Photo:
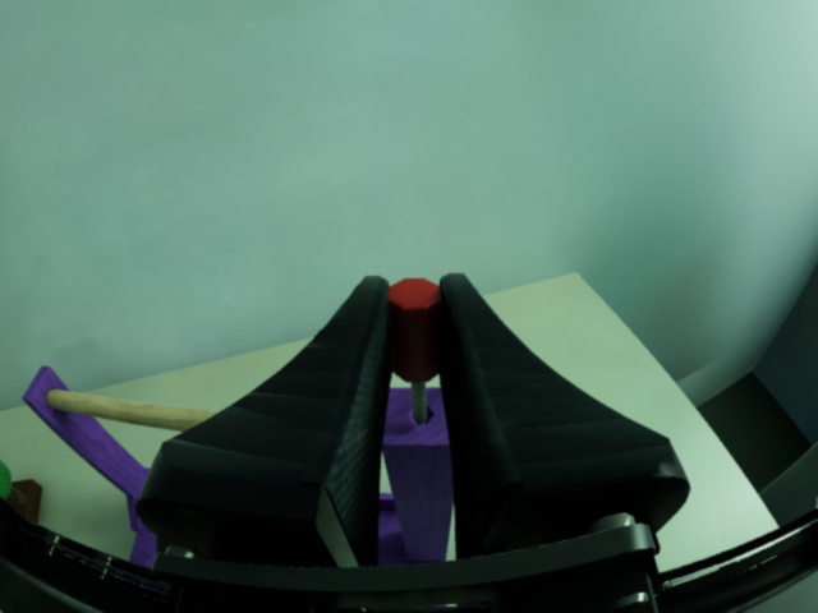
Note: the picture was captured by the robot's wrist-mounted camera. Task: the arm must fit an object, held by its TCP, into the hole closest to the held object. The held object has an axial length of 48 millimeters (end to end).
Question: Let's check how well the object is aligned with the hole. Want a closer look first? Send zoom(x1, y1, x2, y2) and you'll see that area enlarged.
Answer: zoom(350, 350, 490, 490)
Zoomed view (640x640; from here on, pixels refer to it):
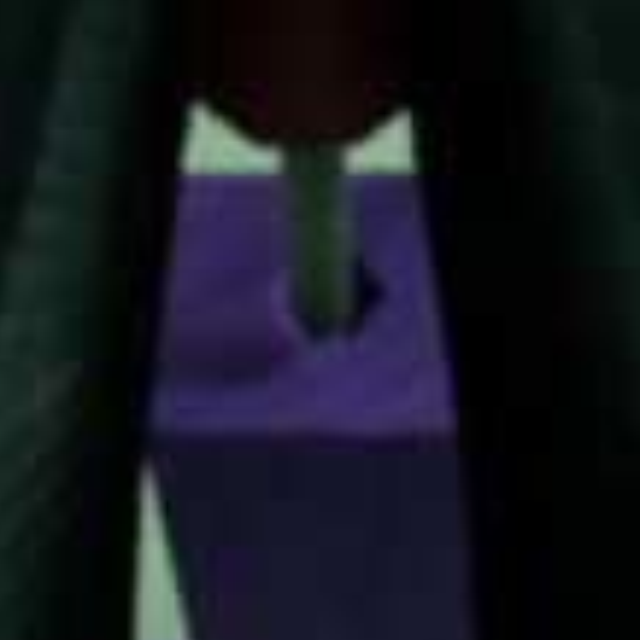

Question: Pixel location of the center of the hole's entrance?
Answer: (324, 294)

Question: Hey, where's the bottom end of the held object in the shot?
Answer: (321, 331)

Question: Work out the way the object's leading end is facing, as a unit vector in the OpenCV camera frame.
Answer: [0.05, 0.81, 0.58]

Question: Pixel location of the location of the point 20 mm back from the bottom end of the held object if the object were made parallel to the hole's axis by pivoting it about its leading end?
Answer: (310, 152)

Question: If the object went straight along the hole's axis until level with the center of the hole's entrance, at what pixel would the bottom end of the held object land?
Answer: (322, 346)

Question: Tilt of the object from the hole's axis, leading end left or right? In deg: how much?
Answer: 0°

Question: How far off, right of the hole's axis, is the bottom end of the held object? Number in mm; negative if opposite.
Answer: -0.4

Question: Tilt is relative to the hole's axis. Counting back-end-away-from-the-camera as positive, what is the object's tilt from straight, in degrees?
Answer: 6 degrees

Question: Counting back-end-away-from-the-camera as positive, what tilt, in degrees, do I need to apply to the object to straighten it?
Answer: -6 degrees

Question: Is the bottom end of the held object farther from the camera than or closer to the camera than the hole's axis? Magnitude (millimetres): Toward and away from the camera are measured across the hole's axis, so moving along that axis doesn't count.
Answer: 4.2 mm closer
